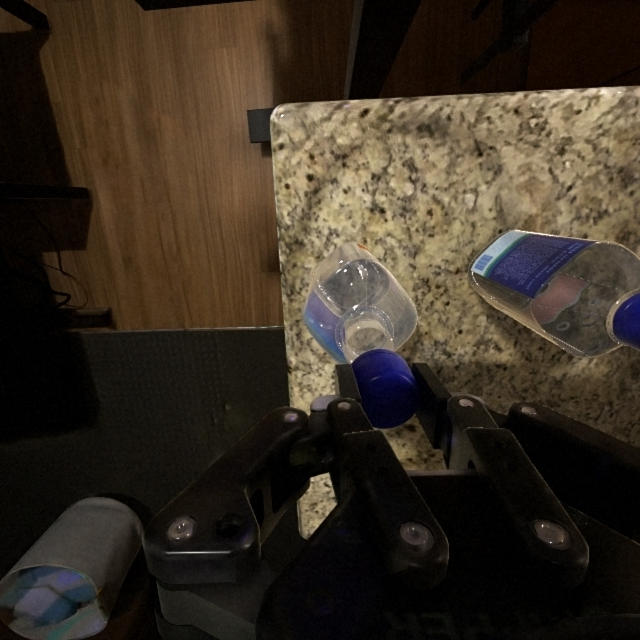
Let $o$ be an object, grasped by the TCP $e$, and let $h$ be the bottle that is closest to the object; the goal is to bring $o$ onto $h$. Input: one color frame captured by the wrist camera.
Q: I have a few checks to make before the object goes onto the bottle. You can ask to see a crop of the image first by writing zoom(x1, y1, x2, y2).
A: zoom(300, 300, 440, 440)
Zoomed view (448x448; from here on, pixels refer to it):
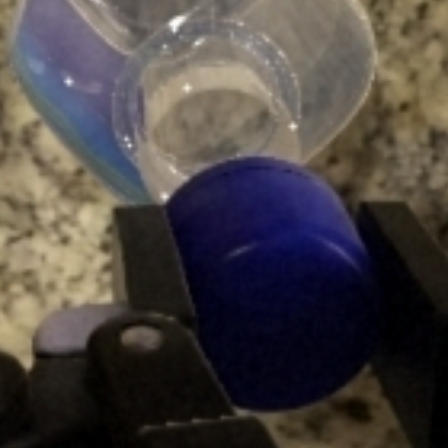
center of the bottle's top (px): (218, 154)
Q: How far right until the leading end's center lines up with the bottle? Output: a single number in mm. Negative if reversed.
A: -1
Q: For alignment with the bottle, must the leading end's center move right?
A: no
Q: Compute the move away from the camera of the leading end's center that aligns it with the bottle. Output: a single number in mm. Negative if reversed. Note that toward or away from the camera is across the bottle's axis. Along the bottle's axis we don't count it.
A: -12
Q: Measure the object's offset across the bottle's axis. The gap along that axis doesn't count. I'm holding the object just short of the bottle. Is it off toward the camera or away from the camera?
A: It's off away from the camera.
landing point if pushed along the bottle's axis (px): (242, 221)
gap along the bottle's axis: 9 mm
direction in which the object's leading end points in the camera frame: [-0.03, -0.34, 0.94]
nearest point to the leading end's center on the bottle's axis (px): (224, 177)
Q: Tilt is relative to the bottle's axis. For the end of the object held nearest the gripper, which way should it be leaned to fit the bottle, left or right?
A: left
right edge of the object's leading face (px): (348, 220)
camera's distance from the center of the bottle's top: 17.9 cm
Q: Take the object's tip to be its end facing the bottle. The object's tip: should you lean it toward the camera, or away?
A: away
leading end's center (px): (249, 247)
